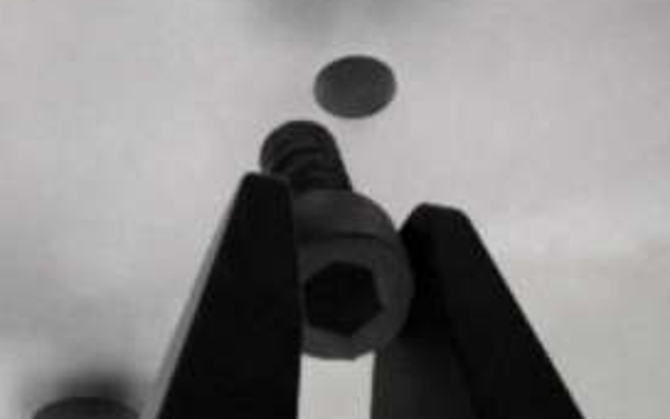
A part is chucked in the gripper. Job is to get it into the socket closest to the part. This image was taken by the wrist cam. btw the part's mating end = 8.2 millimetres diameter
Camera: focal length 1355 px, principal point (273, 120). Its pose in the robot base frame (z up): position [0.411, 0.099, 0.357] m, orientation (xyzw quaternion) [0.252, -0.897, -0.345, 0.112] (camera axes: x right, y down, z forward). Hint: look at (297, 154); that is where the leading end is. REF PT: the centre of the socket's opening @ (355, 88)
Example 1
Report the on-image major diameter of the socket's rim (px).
82 px
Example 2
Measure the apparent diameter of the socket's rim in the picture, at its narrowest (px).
61 px
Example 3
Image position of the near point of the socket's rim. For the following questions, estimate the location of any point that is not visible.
(353, 56)
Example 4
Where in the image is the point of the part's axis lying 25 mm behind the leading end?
(335, 277)
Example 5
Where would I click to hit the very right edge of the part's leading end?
(337, 149)
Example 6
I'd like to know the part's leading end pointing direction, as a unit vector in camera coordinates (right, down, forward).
[-0.11, -0.40, 0.91]
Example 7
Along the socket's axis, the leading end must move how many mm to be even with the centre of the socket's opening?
12 mm
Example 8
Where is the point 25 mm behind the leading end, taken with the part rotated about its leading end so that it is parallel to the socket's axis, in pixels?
(309, 348)
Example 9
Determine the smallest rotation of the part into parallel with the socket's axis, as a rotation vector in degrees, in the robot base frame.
[-18, -5, 0]
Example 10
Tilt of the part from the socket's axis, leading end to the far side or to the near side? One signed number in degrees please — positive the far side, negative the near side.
18
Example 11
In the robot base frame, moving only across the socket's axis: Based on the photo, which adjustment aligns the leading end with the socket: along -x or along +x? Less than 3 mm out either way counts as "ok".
-x
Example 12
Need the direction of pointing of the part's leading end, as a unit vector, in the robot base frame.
[-0.09, 0.32, -0.94]
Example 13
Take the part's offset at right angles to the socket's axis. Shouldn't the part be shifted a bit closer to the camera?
No
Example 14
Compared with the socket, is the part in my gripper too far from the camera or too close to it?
It's too close to the camera.
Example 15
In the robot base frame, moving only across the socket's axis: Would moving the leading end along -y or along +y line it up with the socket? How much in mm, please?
-y, 2 mm
